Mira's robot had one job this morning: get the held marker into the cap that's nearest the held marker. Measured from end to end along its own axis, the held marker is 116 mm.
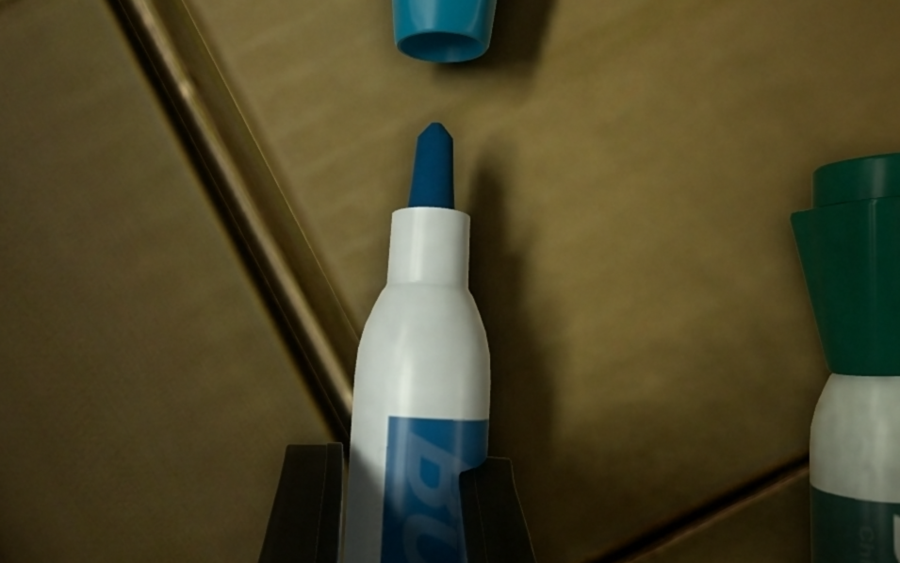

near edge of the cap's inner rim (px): (442, 32)
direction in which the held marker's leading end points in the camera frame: [0.05, -1.00, 0.03]
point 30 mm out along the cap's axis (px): (430, 276)
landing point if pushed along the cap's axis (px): (440, 41)
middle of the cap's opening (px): (441, 47)
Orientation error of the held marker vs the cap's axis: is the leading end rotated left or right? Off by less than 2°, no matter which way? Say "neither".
neither
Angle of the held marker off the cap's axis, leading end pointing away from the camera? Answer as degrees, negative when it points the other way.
6
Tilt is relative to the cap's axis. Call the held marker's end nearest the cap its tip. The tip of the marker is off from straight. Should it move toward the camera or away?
toward
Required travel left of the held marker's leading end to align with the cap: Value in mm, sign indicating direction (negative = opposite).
-0.3
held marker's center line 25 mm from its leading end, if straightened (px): (426, 317)
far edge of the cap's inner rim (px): (440, 61)
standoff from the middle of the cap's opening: 10.4 mm
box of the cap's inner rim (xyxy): [400, 32, 483, 61]
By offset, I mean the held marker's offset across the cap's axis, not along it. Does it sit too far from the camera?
No.
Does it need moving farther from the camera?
Yes.
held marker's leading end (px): (435, 124)
